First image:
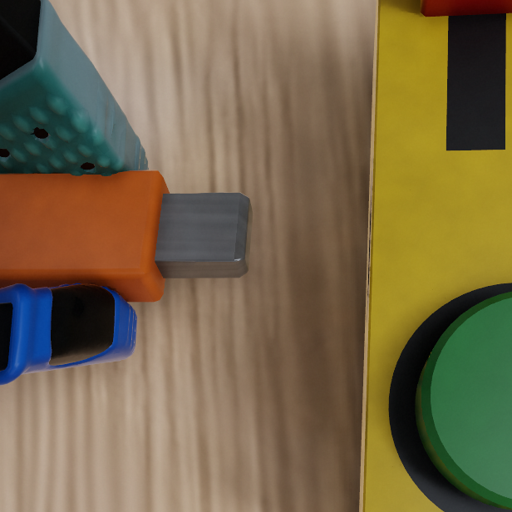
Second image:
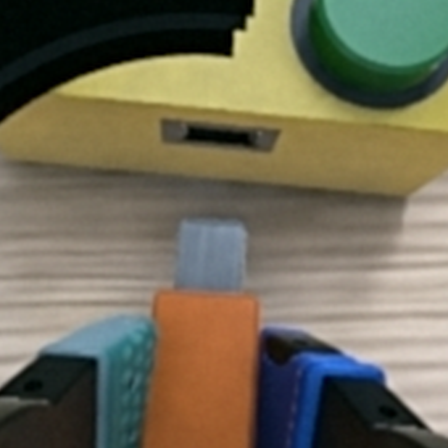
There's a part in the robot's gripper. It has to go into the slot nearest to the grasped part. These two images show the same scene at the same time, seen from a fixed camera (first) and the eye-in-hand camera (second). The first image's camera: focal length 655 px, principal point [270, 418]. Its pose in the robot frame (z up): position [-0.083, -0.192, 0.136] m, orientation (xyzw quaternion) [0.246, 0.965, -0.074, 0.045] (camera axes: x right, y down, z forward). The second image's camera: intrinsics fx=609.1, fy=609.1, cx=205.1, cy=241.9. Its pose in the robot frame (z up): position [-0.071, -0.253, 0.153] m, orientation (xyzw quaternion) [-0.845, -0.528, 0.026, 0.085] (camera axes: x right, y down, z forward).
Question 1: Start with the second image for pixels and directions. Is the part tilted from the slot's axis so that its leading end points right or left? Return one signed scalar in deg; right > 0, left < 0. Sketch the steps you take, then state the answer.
Leading end at [213, 222]
30 mm back along its center line: [202, 380]
If it were straight, that would be at [201, 380]
The difference has a component of 1.4 px right
At about 5.4 px/mm, that's 1.4 / 5.4 = 0.3 mm
Its back end leans asin(0.3 / 30) = 1° that way, so its leading end points left
Answer: -1

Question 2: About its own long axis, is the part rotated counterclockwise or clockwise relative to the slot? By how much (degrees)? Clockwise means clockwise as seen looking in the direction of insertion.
counterclockwise, 11°

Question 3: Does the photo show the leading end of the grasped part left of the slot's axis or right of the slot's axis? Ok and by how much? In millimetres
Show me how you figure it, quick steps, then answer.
Leading end at [213, 222], slot at [218, 136]
Gap along the axis ≈ 19.0 mm
Pushed straight in, it lands at [221, 129]
Its miss has a component of 2.3 px right
Scale that way ≈ 4.93 px/mm
Offset = 2.3 / 4.93 = 0.5 mm
Answer: right, 0.5 mm

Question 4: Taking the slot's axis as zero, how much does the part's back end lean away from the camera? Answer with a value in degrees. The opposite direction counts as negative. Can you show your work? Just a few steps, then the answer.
If it were straight, the part would be seen about 78° from end-on
It's seen about 78° from end-on
Its back end leans 78 - 78 = 0°
Answer: 0

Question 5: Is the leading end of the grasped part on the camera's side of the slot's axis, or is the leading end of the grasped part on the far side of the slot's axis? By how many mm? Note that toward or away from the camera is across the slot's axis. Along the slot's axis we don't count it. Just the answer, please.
camera's side, 4.5 mm

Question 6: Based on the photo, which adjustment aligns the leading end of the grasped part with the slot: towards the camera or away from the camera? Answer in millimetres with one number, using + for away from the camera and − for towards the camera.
4.5

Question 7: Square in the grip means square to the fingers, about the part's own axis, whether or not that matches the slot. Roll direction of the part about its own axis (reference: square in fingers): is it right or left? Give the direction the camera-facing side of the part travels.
left

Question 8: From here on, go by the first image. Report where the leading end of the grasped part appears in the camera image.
[249, 235]

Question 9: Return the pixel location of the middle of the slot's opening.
[369, 243]

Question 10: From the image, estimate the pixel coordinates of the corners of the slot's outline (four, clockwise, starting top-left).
[371, 189], [369, 280], [367, 295], [370, 210]

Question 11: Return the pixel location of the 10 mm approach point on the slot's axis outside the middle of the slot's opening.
[307, 244]

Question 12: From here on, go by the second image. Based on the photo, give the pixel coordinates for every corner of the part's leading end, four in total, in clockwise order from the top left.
[179, 217], [244, 220], [247, 226], [184, 223]

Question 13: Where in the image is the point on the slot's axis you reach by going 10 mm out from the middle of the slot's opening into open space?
[214, 183]

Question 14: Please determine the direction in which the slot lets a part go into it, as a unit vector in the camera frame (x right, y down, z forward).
[0.08, -0.98, 0.17]

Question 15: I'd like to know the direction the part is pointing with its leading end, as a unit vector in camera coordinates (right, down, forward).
[0.07, -0.98, 0.18]

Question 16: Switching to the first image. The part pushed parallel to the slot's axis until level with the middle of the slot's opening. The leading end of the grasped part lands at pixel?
[370, 234]
